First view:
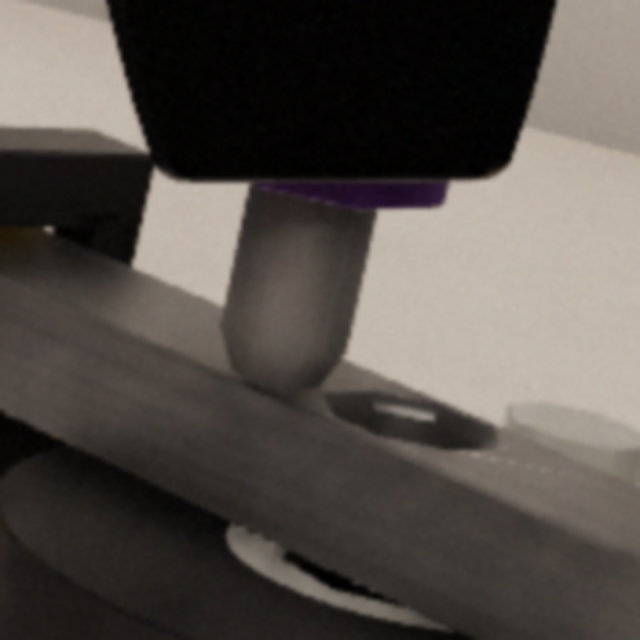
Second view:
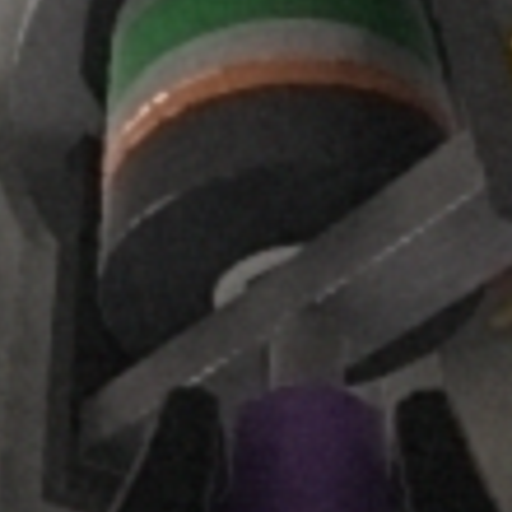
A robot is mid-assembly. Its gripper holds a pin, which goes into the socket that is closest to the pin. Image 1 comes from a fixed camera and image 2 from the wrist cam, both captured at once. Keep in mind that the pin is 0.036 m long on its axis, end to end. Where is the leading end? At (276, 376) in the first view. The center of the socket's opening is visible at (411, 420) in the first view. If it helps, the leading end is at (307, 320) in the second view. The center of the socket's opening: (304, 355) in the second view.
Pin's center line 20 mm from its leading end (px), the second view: (308, 471)
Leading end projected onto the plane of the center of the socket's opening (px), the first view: (273, 390)
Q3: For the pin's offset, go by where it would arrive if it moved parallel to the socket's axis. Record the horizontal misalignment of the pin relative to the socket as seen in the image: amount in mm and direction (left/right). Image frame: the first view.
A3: 8.9 mm left
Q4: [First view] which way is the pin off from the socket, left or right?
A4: left
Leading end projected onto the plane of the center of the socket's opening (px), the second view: (306, 314)
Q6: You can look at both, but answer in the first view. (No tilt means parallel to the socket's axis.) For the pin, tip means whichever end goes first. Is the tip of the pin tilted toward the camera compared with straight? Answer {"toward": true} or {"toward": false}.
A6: {"toward": false}
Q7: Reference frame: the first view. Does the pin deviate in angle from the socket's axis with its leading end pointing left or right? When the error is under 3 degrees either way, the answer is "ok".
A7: ok
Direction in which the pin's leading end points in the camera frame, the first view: [-0.22, 0.94, 0.28]
